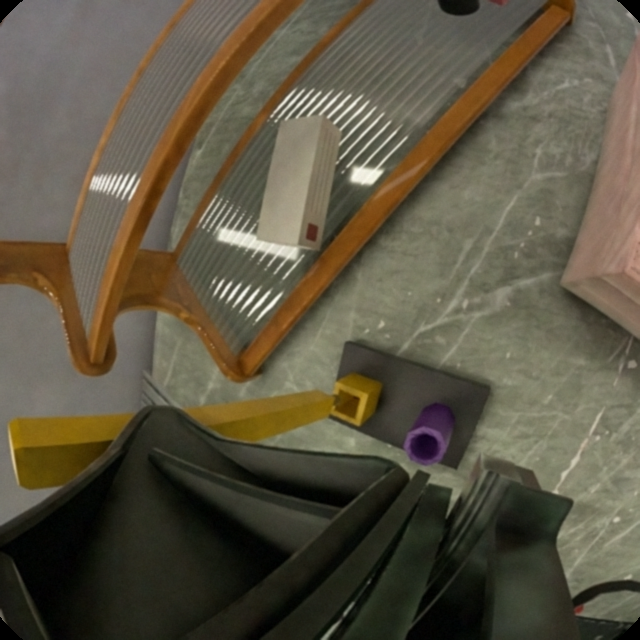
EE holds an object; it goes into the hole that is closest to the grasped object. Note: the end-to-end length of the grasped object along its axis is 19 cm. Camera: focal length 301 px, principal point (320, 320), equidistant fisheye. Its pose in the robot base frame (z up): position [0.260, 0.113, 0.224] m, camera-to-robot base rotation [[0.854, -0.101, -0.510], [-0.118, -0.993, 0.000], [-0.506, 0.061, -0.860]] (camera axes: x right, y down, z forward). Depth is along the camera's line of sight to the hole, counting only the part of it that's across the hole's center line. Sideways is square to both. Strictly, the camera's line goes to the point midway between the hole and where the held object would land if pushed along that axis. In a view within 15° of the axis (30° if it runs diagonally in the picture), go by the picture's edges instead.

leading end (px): (337, 399)
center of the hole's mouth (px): (347, 404)
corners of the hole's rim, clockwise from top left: (339, 389), (361, 397), (355, 418), (334, 409)
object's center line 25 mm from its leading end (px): (320, 403)
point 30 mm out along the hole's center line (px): (326, 418)
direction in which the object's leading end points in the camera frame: [0.47, 0.12, 0.87]
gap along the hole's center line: 0.27 cm
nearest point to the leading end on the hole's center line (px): (345, 405)
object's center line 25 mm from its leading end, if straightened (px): (319, 410)
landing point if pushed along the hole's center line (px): (339, 398)
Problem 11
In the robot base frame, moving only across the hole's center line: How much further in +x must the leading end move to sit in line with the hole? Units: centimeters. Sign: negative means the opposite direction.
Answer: +0.63
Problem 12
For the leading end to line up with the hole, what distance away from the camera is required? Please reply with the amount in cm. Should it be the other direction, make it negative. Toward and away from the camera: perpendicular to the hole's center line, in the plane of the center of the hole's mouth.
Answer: -0.31
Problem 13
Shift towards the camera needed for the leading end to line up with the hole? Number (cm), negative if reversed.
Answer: +0.31
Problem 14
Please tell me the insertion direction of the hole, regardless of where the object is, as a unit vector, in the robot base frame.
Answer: [0.00, 0.00, -1.00]
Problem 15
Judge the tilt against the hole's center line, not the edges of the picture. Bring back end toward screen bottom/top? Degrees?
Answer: Toward screen bottom, 7°
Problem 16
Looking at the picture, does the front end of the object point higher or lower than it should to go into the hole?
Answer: lower
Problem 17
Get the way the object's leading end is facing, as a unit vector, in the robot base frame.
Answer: [-0.05, -0.17, -0.98]
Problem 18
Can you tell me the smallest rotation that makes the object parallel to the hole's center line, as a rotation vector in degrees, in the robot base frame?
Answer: [10, -3, 0]
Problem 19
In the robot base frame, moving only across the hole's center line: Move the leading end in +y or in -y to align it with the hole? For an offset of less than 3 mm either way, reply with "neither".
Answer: -y
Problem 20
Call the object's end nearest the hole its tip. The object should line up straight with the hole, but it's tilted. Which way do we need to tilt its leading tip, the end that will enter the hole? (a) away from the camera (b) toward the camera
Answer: b
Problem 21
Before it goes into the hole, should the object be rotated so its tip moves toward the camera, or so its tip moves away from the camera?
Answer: It should be rotated so its tip moves toward the camera.
